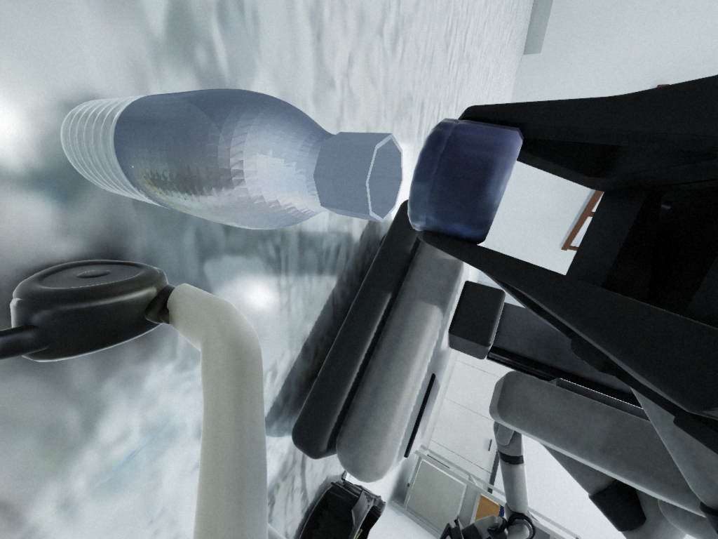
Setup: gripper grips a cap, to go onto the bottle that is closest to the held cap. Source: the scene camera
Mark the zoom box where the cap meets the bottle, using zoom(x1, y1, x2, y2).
zoom(310, 30, 550, 270)
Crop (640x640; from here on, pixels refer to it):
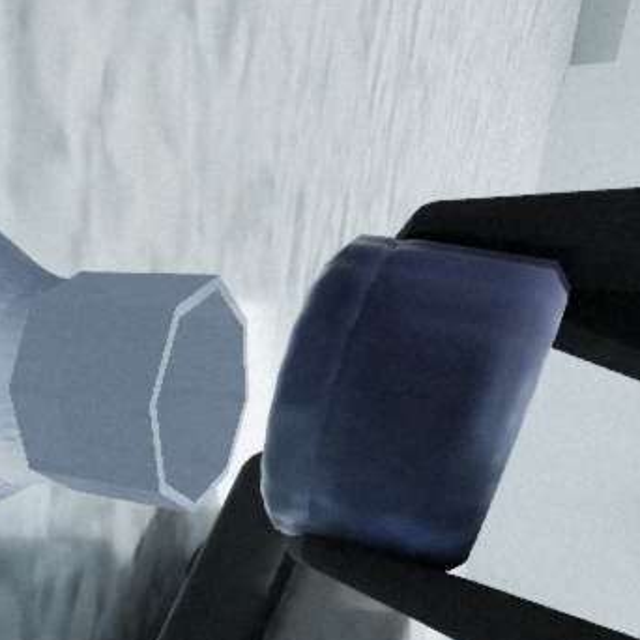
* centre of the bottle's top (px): (205, 401)
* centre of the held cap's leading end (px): (307, 392)
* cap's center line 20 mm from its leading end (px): (476, 427)
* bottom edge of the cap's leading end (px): (272, 522)
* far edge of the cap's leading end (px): (334, 395)
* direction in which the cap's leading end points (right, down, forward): [-0.88, -0.33, 0.35]
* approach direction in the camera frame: [-0.85, -0.26, 0.45]
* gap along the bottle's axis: 12.5 mm
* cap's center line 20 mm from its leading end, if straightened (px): (481, 409)
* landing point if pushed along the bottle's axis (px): (215, 383)
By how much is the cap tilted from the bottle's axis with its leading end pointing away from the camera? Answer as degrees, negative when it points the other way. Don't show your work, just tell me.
-4
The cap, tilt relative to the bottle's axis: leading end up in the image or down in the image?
up
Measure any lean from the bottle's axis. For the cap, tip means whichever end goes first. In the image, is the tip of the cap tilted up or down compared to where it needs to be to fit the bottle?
up
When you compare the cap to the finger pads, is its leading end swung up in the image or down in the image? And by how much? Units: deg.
0°
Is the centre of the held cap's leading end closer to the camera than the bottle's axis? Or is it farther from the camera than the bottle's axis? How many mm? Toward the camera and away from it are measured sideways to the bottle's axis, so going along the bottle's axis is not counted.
farther, 2.3 mm
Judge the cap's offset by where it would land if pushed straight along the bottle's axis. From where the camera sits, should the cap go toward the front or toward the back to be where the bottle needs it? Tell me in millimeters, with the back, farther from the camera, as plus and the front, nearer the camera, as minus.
-2.3 mm
